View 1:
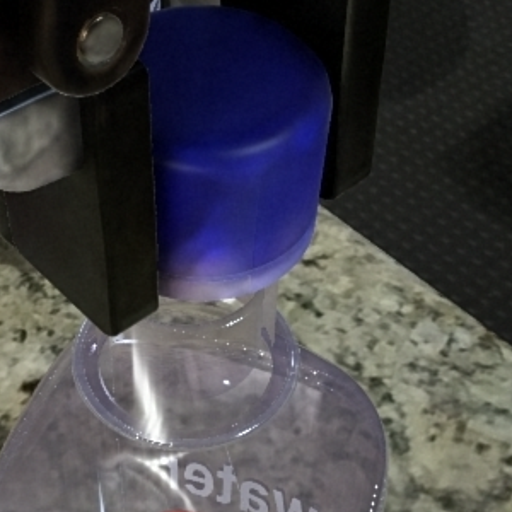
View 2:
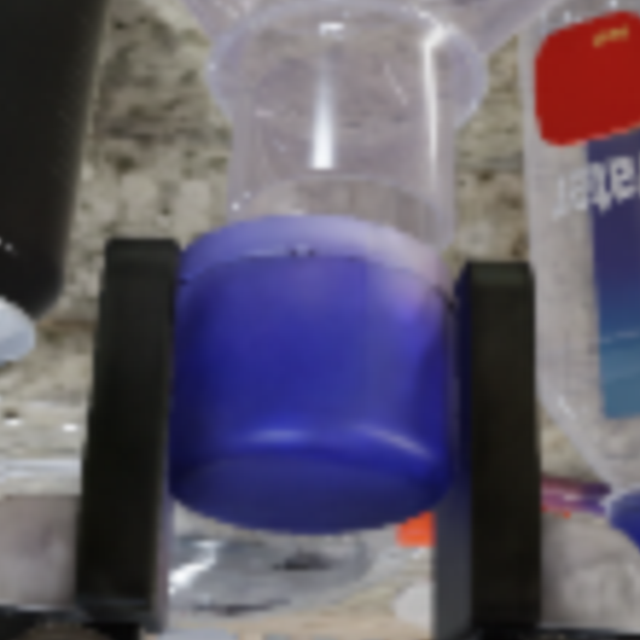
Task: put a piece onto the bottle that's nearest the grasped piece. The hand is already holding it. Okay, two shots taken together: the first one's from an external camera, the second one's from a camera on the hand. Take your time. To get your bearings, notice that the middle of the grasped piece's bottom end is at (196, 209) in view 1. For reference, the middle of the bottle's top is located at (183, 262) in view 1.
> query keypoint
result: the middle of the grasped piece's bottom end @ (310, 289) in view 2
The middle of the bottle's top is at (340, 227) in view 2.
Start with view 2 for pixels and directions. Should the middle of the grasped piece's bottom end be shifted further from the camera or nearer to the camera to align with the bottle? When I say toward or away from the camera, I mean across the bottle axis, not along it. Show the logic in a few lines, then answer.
View 2: leading end at (310, 289), bottle at (340, 227)
View 1: leading end at (196, 209), bottle at (183, 262)
Let g be the gap along the axis, d the offset away from view 2's camera, and s the offset to the right in view 2
s ≈ -2.9 mm
In view 2 it looks 6.7 mm out along the axis: 0.88 g + 0.47 d + 0.01 s = 6.7
In view 1 it looks 1.7 mm across the axis (right is positive): -0.69 d - 0.72 s = 1.7
Solving: g = 7.3 mm, d = 0.6 mm
Answer: nearer
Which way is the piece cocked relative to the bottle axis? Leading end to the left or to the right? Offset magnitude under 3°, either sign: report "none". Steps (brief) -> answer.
Leading end at (310, 289)
20 mm back along its center line: (305, 466)
If it were straight, that would be at (300, 470)
The difference has a component of 4.4 px to the right
At about 10.08 px/mm, that's 4.4 / 10.08 = 0.4 mm
Its rear end leans asin(0.4 / 20) = 1° that way, so its leading end points to the left
Answer: none
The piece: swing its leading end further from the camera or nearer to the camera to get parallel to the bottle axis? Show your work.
Leading end at (310, 289)
20 mm back along its center line: (305, 466)
If it were straight, that would be at (300, 470)
The difference has a component of 4.1 px nearer to the camera
At about 2.76 px/mm, that's 4.1 / 2.76 = 1.5 mm
Its rear end leans asin(1.5 / 20) = 4° that way, so its leading end points further from the camera
Answer: nearer
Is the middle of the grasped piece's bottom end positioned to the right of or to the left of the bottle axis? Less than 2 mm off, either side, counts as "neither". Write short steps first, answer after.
Leading end at (310, 289), bottle at (340, 227)
Gap along the axis ≈ 7.3 mm
Pushed straight on, it lands at (313, 229)
Its miss has a component of 27.0 px to the left
Scale that way ≈ 9.17 px/mm
Offset = 27.0 / 9.17 = 2.9 mm
Answer: left
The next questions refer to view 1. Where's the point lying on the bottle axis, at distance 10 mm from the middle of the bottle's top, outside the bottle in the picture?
(183, 207)
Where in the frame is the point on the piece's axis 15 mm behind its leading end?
(200, 125)
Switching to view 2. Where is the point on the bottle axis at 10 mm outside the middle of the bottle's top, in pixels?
(336, 311)
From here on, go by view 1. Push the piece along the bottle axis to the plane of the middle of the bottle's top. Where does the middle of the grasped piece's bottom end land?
(196, 248)
